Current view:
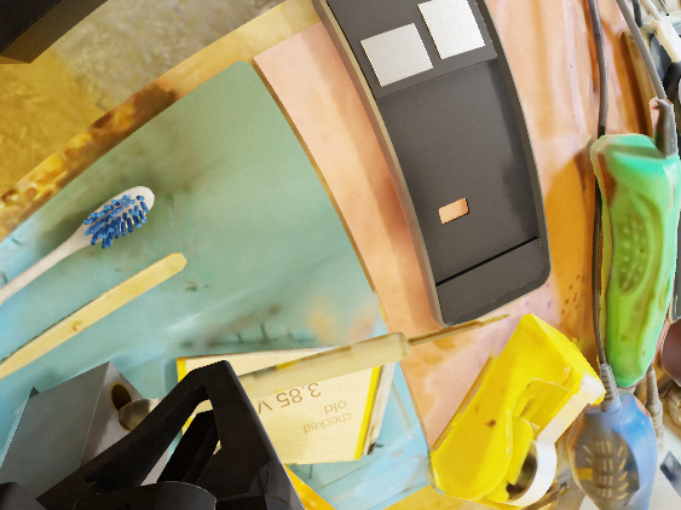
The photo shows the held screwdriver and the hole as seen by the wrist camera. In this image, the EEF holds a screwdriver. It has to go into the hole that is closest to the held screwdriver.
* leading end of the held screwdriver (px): (125, 419)
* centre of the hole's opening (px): (122, 400)
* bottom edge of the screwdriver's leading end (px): (129, 432)
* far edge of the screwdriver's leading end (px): (132, 416)
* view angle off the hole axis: 57°
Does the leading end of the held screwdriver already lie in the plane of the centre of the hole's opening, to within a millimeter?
yes
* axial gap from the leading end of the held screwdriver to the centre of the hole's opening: 0.07 cm
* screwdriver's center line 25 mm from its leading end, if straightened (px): (183, 398)
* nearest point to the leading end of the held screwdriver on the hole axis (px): (123, 399)
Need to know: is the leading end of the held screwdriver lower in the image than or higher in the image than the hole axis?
lower
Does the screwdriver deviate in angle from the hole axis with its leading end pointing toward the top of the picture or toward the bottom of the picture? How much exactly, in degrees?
4° up
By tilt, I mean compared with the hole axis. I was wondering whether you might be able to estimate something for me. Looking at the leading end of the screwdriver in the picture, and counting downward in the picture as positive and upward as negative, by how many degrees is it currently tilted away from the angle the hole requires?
-4°
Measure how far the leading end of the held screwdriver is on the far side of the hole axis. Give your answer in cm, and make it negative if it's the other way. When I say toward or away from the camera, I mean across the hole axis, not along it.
-0.35
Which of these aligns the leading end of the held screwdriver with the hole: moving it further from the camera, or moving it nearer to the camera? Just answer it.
further
